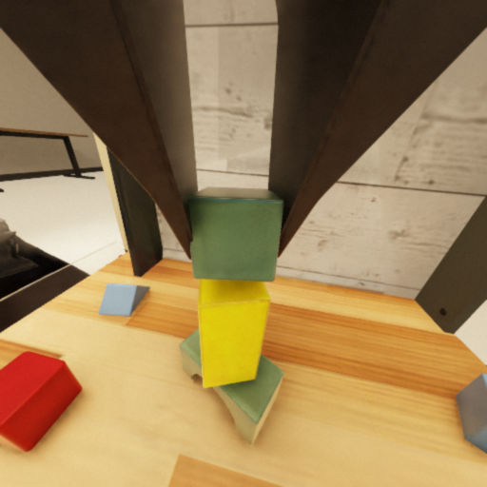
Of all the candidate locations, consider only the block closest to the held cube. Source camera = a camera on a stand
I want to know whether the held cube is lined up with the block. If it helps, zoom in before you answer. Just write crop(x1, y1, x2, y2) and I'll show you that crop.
crop(170, 140, 360, 330)
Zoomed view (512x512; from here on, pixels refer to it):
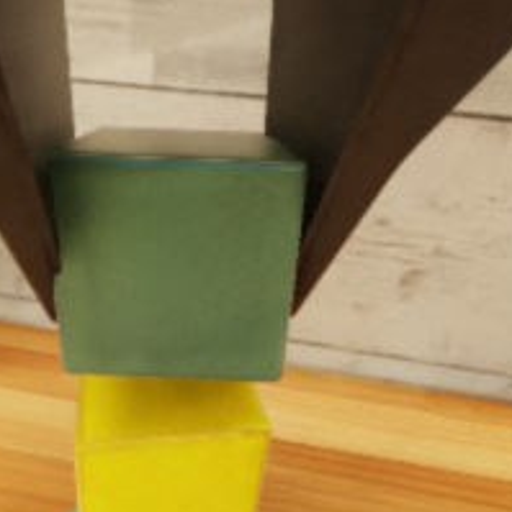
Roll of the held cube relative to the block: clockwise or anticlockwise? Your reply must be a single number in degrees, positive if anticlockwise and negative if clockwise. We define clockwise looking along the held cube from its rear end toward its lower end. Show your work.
Across its lower end, its midline runs from (85, 324) to (270, 332)
Matched to the block, that would run from (83, 334) to (266, 323)
So it's rolled about 12° clockwise
So: -12
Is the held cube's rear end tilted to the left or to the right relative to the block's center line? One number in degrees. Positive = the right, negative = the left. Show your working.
Lower end at (178, 328)
20 mm back along its center line: (180, 205)
If it were straight, that would be at (184, 208)
The difference has a component of 4.3 px to the left
At about 7.12 px/mm, that's 4.3 / 7.12 = 0.6 mm
Its rear end leans asin(0.6 / 20) = 2° that way, so its lower end points to the right
So: -2
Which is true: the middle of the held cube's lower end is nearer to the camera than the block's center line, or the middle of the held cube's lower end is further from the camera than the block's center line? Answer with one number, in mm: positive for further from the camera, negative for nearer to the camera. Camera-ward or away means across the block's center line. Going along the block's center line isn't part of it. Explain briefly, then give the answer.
Lower end at (178, 328), block at (165, 372)
Gap along the axis ≈ 8.8 mm
Pushed straight on, it lands at (175, 372)
Its miss has a component of 0.7 px further from the camera
Scale that way ≈ 3.82 px/mm
Offset = 0.7 / 3.82 = 0.2 mm
So: 0.2
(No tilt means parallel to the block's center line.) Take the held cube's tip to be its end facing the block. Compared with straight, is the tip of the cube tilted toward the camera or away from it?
The tip is tilted 5° toward the camera.
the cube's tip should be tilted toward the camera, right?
no
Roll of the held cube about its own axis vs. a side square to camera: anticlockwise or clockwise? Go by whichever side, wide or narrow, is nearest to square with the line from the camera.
Clockwise
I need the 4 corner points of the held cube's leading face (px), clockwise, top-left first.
(104, 287), (261, 293), (283, 386), (59, 377)
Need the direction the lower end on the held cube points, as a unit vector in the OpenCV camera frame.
[-0.03, 0.92, 0.39]
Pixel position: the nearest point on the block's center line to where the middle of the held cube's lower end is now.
(167, 328)
